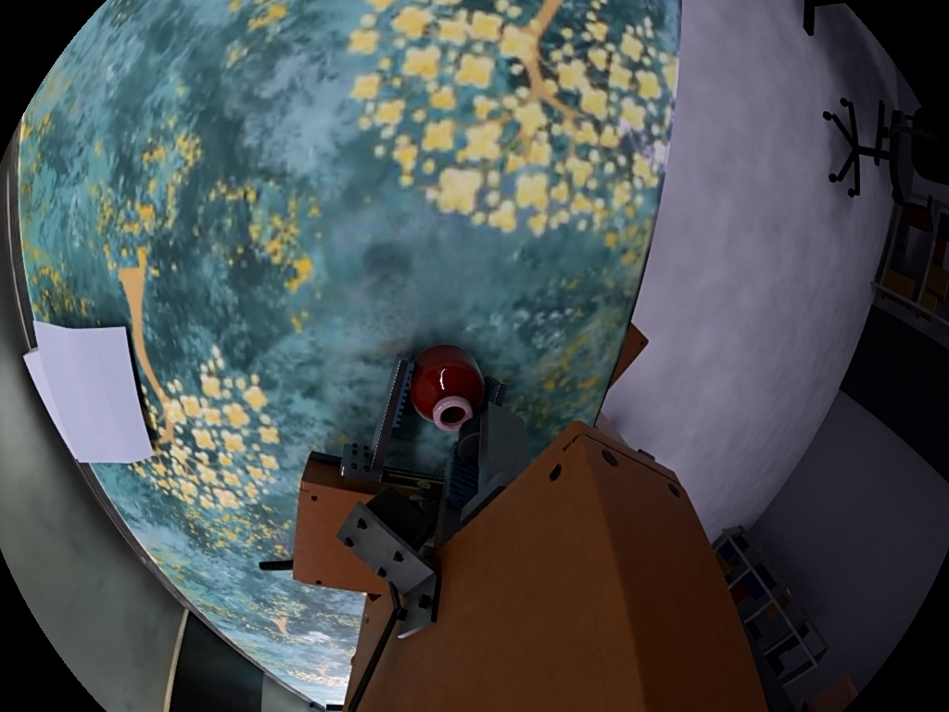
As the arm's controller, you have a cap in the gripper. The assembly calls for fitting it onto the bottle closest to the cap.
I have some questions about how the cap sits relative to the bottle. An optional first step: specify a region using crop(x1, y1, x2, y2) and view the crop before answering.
crop(390, 330, 560, 500)
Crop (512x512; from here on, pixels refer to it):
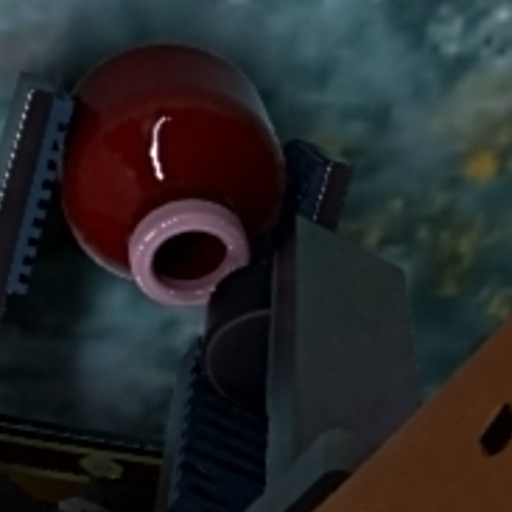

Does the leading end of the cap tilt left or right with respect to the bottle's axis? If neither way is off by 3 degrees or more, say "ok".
right

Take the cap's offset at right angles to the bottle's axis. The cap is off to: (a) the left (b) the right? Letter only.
b

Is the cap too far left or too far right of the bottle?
right

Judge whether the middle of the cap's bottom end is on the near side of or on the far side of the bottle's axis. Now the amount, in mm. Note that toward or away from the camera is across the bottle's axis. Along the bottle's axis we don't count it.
10.9 mm to the far side

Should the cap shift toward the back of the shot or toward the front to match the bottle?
Toward the front

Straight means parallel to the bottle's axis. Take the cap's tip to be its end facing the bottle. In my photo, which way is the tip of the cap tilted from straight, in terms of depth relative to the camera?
Away from the camera

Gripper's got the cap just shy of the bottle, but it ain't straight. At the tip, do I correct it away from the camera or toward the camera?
Toward
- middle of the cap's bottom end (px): (276, 315)
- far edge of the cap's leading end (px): (288, 367)
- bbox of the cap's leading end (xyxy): [206, 259, 346, 367]
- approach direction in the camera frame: [-0.19, -0.45, 0.87]
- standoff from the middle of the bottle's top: 7.5 mm
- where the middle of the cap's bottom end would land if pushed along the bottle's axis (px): (268, 291)
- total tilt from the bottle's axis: 16 degrees
